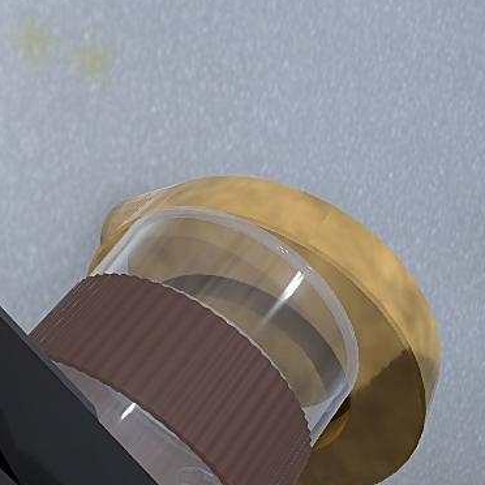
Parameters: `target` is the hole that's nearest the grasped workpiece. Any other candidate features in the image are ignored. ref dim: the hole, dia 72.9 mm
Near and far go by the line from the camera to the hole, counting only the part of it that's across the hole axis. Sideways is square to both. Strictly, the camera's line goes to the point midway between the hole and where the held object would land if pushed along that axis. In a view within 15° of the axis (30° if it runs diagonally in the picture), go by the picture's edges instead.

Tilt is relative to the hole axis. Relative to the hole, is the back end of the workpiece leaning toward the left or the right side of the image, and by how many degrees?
Toward the left side, 1.8 degrees
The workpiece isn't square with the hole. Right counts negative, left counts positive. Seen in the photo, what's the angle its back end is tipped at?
1.8°
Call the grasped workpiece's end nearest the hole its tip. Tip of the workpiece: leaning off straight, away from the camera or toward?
Toward
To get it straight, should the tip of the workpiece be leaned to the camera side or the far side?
Lean it 7.7° to the far side.
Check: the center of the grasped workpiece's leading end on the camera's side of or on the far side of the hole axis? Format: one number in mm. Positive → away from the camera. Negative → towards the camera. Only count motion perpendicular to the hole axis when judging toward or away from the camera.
-27
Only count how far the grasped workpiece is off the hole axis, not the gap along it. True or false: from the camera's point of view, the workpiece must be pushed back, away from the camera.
True
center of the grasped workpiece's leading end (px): (230, 319)
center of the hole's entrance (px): (233, 373)
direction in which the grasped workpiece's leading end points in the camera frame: [0.54, -0.66, 0.53]
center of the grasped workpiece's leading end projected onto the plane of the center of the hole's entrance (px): (242, 303)
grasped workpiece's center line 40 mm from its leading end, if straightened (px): (154, 425)
